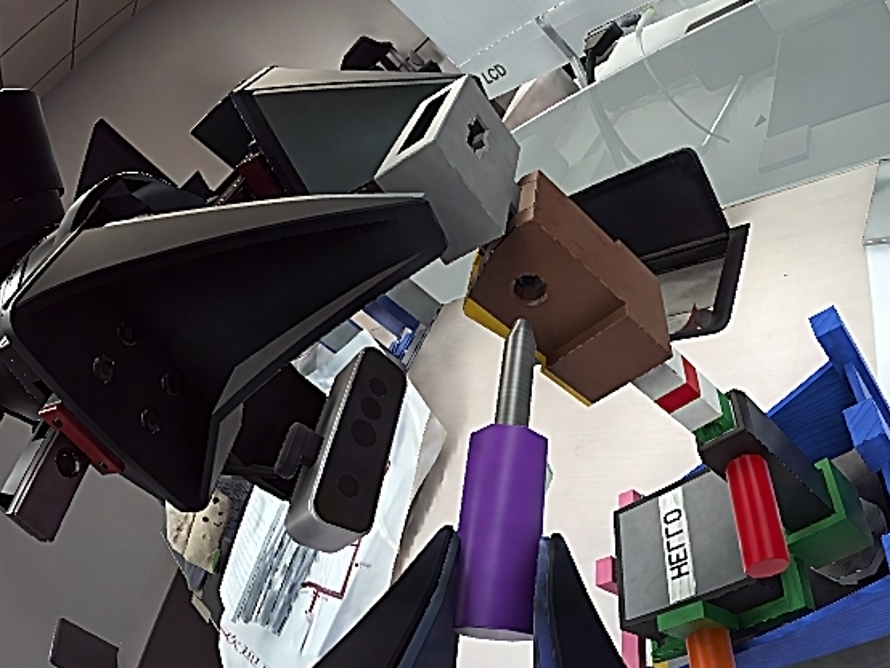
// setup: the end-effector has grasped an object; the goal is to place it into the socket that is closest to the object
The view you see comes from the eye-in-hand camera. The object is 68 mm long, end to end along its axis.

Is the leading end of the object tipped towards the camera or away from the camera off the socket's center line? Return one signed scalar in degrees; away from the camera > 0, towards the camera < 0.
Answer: -10
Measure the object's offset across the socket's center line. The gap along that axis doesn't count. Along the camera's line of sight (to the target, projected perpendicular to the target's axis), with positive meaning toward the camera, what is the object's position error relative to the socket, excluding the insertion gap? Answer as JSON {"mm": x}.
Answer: {"mm": -4.5}
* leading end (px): (522, 323)
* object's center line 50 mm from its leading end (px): (500, 538)
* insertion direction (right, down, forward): [-0.02, -0.67, 0.74]
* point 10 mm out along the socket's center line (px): (526, 318)
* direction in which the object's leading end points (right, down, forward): [0.02, -0.79, 0.61]
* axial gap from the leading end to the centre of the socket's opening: 6.6 mm
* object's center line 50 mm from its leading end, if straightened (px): (506, 518)
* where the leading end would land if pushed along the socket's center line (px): (524, 304)
